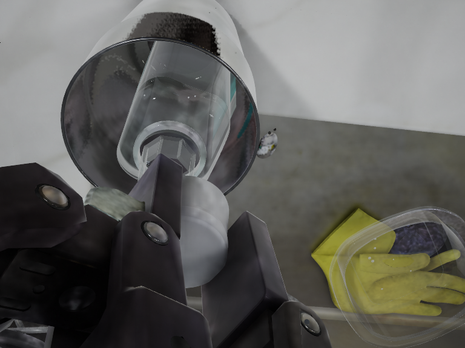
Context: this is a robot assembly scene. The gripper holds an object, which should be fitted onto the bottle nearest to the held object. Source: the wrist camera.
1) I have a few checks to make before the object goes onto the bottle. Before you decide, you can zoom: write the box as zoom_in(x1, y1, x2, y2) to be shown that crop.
zoom_in(120, 50, 310, 240)
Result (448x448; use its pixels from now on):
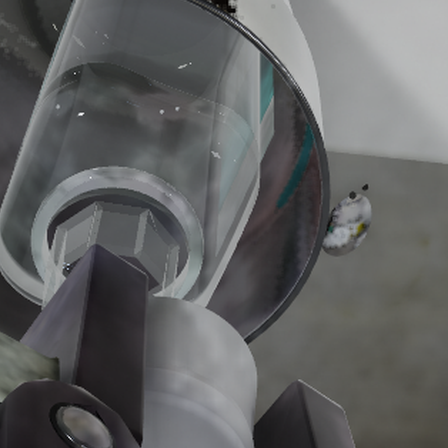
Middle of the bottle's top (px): [107, 299]
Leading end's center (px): [158, 377]
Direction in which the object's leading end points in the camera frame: [0.02, -0.54, 0.84]
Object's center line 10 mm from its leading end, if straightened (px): [152, 431]
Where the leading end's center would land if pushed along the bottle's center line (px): [169, 283]
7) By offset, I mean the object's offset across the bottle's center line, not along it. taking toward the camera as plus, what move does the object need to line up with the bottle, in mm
-4 mm
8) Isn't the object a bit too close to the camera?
Yes
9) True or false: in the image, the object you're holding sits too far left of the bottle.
False
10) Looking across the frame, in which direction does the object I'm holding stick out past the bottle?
To the right.
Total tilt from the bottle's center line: 1 degree
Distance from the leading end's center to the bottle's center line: 9 mm
